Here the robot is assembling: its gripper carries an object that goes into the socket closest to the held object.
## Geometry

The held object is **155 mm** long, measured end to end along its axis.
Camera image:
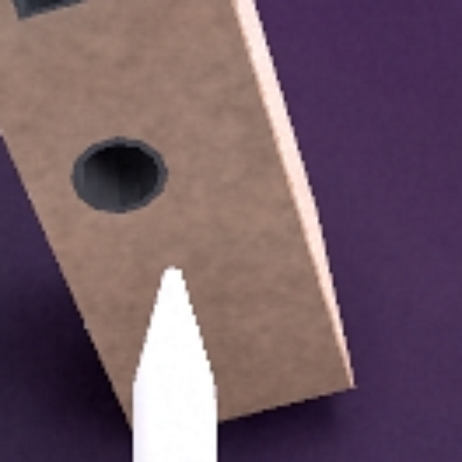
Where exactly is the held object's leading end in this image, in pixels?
[172, 269]

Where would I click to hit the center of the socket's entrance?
[119, 176]

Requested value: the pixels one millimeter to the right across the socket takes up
8.1

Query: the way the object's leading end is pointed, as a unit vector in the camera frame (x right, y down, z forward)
[-0.02, -0.82, 0.58]

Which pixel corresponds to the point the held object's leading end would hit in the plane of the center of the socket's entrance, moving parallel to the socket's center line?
[155, 132]

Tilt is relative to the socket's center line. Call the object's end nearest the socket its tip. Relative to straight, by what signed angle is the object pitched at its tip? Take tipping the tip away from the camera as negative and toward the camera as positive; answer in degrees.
+13°

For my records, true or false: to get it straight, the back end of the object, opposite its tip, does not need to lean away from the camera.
True

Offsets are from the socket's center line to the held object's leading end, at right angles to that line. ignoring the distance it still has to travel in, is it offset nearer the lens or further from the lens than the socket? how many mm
nearer the lens, 6 mm

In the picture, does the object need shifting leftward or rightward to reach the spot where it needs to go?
It needs shifting leftward.

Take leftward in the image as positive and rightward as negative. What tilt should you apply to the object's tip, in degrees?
5°

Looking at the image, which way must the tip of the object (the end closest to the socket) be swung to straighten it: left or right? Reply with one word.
left
